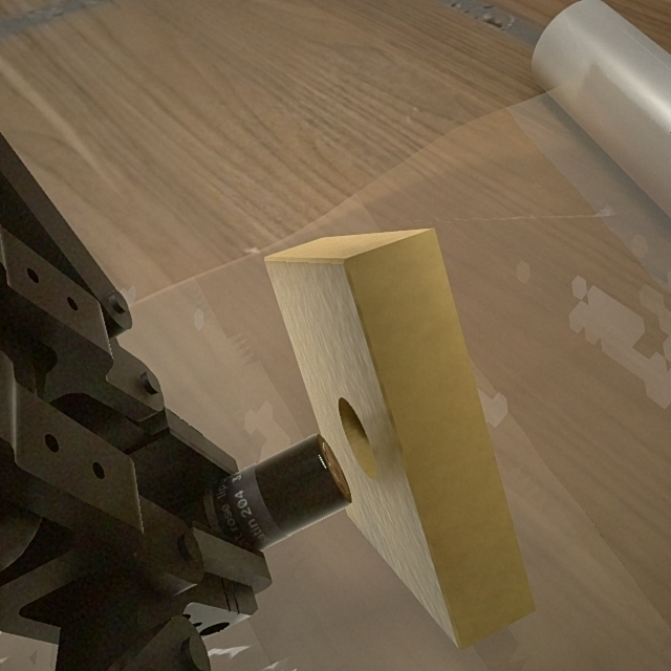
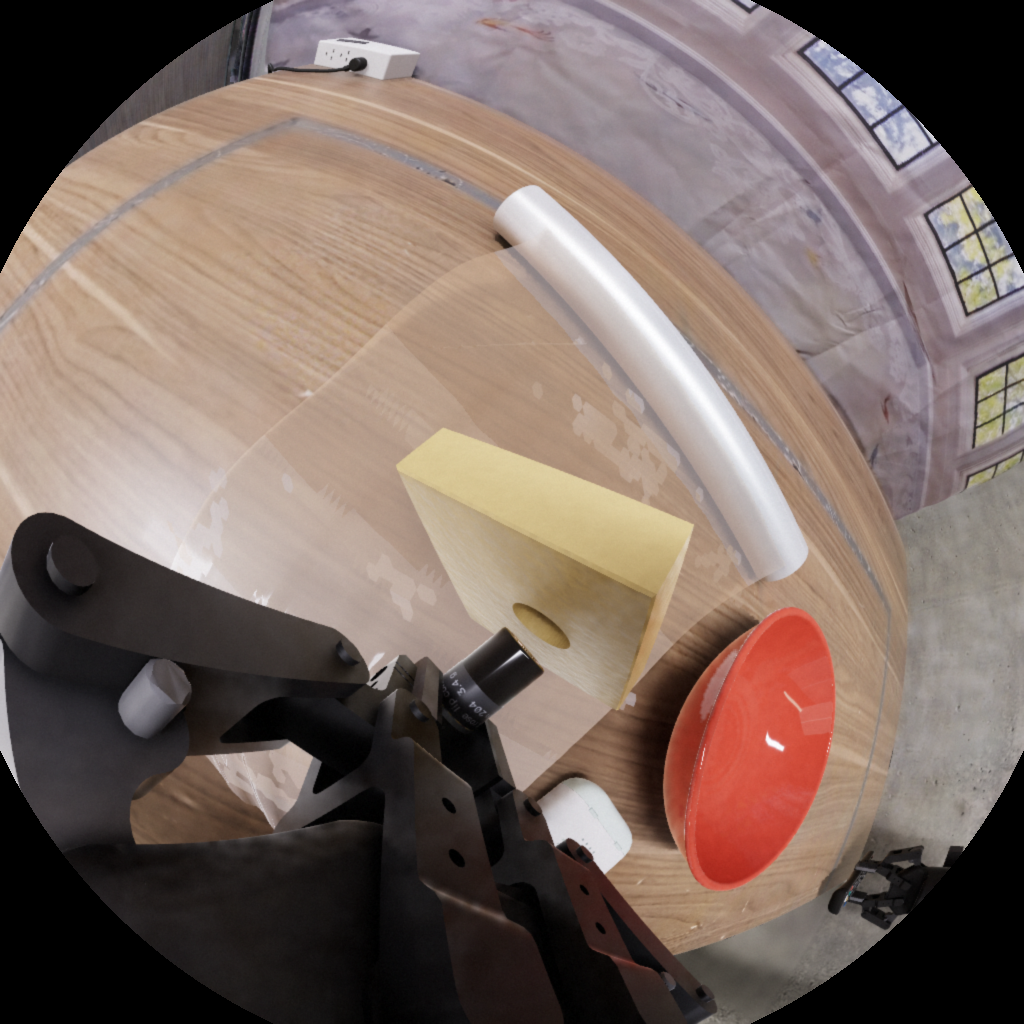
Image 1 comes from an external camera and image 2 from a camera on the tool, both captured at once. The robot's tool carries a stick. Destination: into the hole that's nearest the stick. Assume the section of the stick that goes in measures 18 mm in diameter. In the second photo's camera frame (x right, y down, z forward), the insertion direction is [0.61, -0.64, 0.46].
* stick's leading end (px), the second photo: (525, 648)
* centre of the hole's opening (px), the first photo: (356, 438)
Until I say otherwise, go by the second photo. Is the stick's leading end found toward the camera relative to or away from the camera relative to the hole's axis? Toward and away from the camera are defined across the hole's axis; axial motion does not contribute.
away
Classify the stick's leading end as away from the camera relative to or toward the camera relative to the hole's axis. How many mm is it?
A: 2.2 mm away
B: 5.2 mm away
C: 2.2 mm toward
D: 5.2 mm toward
B
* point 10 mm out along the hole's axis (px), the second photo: (519, 653)
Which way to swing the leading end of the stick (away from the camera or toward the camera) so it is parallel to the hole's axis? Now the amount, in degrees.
away, 16°
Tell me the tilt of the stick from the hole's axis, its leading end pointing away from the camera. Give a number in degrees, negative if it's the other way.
-16
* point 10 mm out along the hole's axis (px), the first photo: (316, 455)
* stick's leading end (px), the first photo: (336, 467)
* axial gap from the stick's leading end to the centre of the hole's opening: 6.3 mm
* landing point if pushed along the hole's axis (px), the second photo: (538, 632)
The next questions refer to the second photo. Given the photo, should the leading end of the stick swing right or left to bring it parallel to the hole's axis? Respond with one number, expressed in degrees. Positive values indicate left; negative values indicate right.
11
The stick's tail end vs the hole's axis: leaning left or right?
left
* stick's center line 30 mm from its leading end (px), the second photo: (447, 710)
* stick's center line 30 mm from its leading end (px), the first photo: (222, 524)
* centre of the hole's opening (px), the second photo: (540, 626)
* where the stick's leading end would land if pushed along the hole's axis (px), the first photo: (361, 456)
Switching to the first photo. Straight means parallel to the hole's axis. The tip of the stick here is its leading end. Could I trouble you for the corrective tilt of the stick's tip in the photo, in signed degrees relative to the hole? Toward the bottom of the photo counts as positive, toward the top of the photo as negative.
+4°
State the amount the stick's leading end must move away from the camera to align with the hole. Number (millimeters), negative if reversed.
-3.2
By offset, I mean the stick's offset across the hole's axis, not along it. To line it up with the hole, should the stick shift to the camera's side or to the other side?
the camera's side
